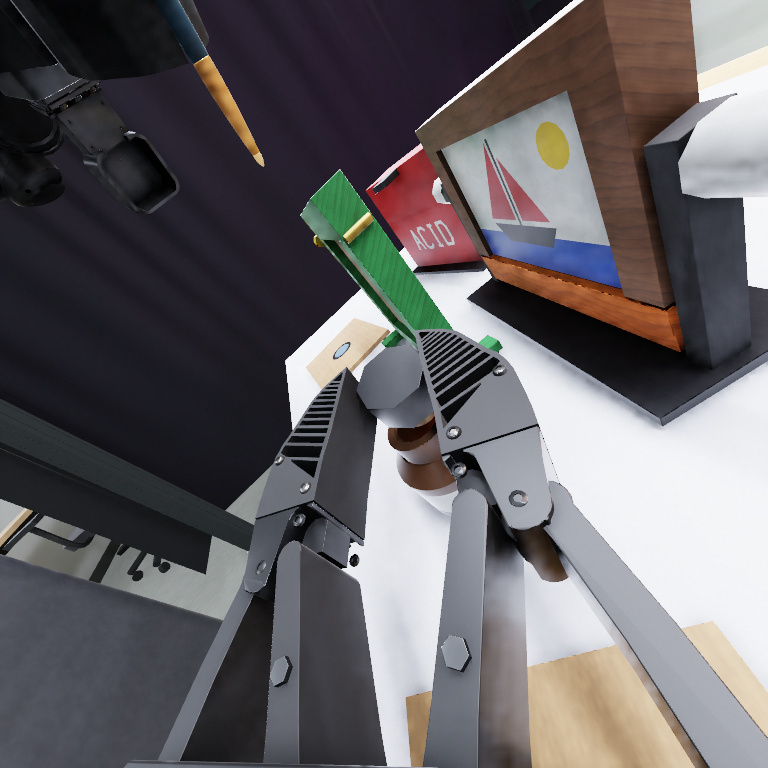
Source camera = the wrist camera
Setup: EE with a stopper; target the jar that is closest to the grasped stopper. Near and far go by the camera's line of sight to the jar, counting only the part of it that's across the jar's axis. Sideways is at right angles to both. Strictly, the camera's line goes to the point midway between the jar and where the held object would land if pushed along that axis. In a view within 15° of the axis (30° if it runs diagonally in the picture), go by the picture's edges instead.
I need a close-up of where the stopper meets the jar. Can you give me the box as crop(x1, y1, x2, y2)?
crop(330, 330, 480, 480)
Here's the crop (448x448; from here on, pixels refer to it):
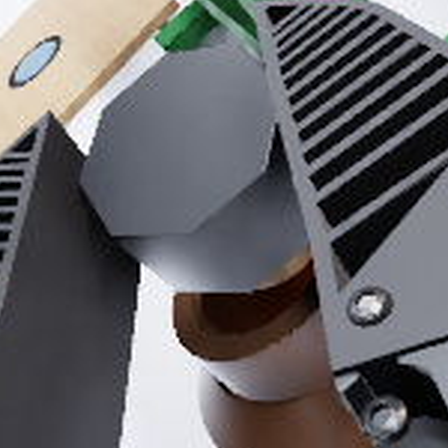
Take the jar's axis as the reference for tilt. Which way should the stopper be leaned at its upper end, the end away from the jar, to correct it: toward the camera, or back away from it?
Back away from it
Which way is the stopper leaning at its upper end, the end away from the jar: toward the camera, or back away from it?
Toward the camera
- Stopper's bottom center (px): (266, 233)
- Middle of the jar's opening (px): (254, 268)
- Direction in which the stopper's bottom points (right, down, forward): [0.50, 0.50, 0.70]
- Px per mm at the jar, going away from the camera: 3.9
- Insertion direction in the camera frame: [0.61, 0.63, 0.49]
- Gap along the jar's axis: 4.1 mm
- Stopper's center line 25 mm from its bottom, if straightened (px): (170, 130)
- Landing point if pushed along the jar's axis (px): (281, 248)
